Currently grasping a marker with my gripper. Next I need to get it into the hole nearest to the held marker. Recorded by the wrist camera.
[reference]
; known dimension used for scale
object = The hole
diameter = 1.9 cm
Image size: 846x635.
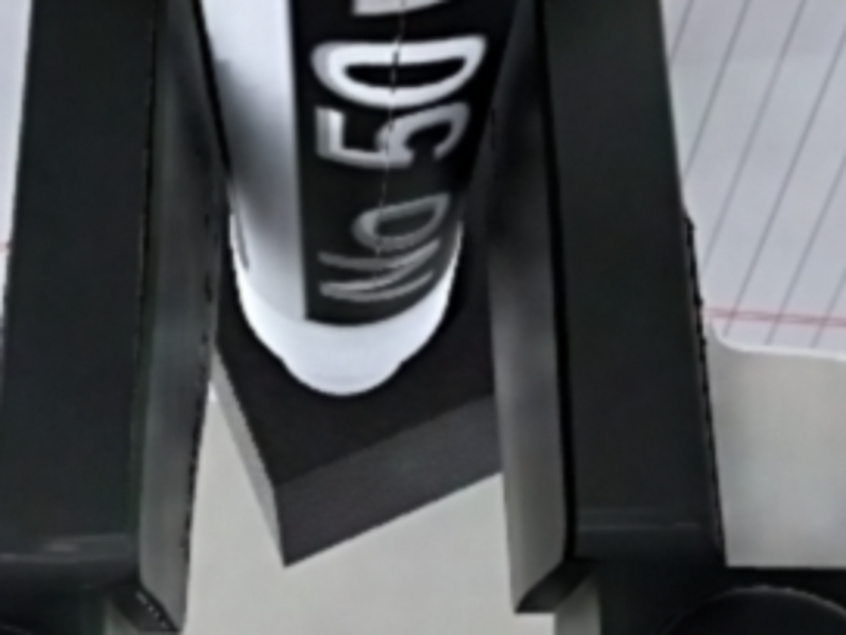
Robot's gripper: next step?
Shift the marker 2.9 mm right and 10.4 mm to the far side. Then slide it straight in.
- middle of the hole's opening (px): [378, 259]
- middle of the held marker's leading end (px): [342, 328]
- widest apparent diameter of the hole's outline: 195 px
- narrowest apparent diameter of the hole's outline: 181 px
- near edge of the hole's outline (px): [373, 353]
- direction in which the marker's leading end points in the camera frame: [-0.06, 0.44, 0.90]
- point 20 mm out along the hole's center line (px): [385, 170]
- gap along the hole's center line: 9.0 mm
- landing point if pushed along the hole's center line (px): [341, 360]
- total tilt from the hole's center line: 0.5°
